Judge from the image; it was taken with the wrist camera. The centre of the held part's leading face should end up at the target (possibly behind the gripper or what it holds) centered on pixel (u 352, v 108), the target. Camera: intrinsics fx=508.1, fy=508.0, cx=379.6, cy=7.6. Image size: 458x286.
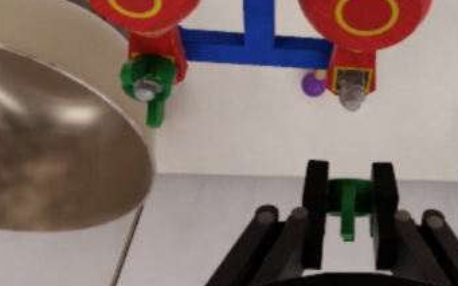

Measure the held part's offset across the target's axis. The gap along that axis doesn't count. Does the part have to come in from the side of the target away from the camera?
Yes

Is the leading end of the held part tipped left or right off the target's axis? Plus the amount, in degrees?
1° right

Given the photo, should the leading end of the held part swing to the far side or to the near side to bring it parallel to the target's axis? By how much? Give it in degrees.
24° to the far side

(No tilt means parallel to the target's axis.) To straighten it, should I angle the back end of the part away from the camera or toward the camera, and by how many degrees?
Toward the camera, 24 degrees

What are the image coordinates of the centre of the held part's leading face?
[350, 181]

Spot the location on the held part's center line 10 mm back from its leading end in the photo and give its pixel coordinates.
[348, 211]

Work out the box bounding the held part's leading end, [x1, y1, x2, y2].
[324, 177, 375, 185]

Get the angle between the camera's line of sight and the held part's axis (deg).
82

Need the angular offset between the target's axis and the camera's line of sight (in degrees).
50

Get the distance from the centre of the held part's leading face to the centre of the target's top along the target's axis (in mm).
31

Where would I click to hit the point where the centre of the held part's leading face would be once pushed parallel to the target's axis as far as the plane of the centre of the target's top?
[351, 111]

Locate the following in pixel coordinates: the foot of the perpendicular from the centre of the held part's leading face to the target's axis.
[350, 178]
